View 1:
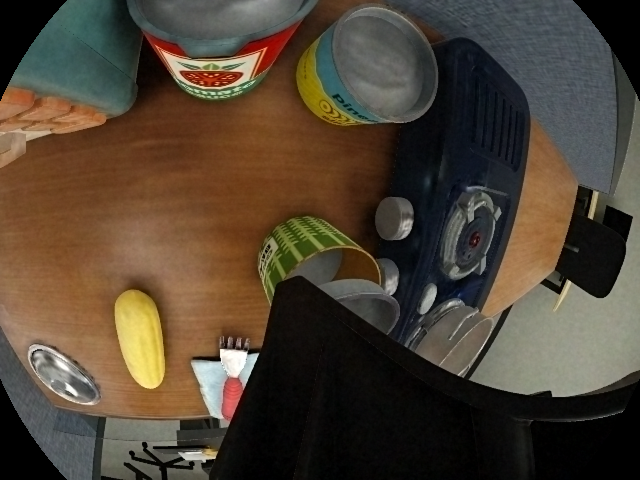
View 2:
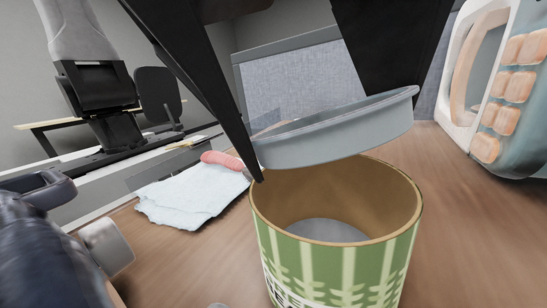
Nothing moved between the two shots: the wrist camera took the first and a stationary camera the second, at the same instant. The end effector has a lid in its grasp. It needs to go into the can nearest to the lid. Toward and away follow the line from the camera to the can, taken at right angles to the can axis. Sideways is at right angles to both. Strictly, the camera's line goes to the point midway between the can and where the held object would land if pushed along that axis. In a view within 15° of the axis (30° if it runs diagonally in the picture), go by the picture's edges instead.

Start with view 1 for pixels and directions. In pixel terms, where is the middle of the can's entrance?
[332, 300]
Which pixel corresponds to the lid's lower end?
[329, 321]
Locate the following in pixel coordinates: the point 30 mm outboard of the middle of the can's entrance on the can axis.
[360, 336]
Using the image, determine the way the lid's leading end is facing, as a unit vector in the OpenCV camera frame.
[-0.29, -0.60, 0.75]
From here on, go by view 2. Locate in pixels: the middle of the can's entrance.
[324, 180]
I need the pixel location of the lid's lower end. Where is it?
[325, 140]
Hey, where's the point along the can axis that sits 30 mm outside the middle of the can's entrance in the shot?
[322, 106]
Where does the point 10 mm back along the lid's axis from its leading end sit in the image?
[319, 117]
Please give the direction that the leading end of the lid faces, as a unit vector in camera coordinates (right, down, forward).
[0.33, 0.93, 0.18]
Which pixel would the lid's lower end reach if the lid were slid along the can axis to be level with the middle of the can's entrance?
[326, 170]
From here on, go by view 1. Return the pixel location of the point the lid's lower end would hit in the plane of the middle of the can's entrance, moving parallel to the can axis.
[318, 304]
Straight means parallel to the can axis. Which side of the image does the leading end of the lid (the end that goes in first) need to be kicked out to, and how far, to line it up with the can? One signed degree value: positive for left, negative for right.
11°
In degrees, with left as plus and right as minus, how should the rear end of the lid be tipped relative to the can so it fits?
-11°
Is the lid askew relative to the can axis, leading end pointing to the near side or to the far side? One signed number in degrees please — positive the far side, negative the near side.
-11
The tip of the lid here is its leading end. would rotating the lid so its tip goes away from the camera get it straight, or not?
yes
